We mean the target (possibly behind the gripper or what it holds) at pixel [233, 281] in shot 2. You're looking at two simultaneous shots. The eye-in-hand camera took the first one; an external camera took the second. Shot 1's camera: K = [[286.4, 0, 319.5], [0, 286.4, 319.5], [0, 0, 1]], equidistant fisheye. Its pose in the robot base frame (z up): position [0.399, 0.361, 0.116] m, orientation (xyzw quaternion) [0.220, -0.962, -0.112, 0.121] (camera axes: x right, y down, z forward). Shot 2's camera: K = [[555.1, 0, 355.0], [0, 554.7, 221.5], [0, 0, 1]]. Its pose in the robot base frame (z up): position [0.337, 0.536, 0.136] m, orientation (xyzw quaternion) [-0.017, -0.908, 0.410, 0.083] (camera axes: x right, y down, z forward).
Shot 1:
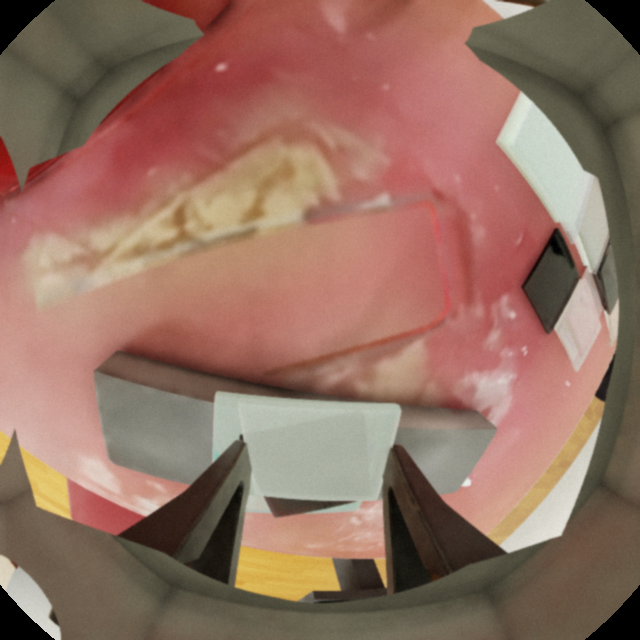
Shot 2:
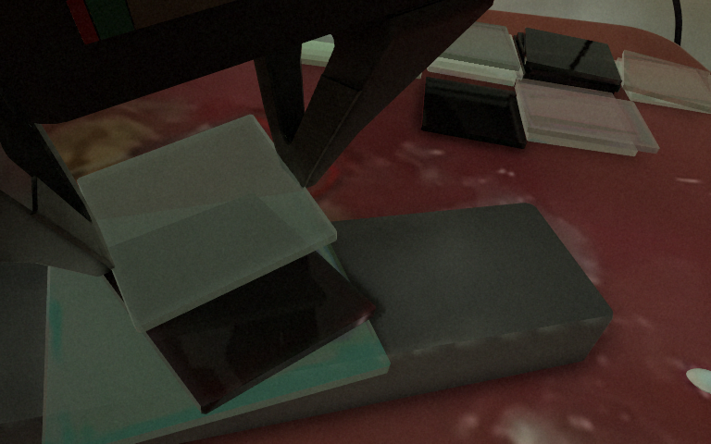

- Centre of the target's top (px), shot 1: (313, 475)
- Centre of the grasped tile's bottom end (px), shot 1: (317, 456)
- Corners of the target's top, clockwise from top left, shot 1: (237, 439), (365, 411), (371, 497), (273, 520)
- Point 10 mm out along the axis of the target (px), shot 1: (318, 492)
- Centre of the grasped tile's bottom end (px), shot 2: (204, 211)
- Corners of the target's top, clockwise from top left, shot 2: (88, 254), (253, 190), (378, 307), (203, 416)
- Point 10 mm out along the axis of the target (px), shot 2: (233, 253)
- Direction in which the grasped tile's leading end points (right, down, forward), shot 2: [-0.01, 0.61, 0.79]
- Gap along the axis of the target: 8.2 mm
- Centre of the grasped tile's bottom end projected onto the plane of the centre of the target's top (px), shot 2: (205, 234)
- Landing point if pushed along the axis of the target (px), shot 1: (313, 443)

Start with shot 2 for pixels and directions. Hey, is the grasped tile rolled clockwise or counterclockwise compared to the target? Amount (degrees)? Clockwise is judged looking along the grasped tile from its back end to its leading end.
Clockwise, 10°

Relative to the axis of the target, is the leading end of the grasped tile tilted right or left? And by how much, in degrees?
Right, 10°

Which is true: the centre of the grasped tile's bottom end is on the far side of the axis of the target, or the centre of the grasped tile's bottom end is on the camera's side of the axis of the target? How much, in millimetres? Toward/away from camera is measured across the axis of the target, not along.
Far side, 17.9 mm

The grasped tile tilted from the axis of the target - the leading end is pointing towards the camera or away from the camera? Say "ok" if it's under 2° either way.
Away

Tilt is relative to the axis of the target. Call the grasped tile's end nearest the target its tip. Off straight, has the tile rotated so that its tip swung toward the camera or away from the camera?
Away from the camera

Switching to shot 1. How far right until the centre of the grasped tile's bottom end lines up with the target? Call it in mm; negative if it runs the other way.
-3.3

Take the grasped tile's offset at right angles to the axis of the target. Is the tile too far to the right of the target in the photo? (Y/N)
Y
